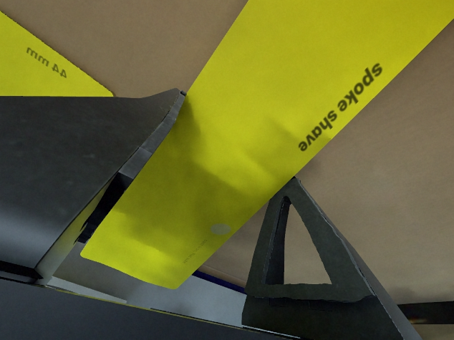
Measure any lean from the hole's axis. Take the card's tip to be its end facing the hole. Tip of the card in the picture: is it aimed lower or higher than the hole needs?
lower
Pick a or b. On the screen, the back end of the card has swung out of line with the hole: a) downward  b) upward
b
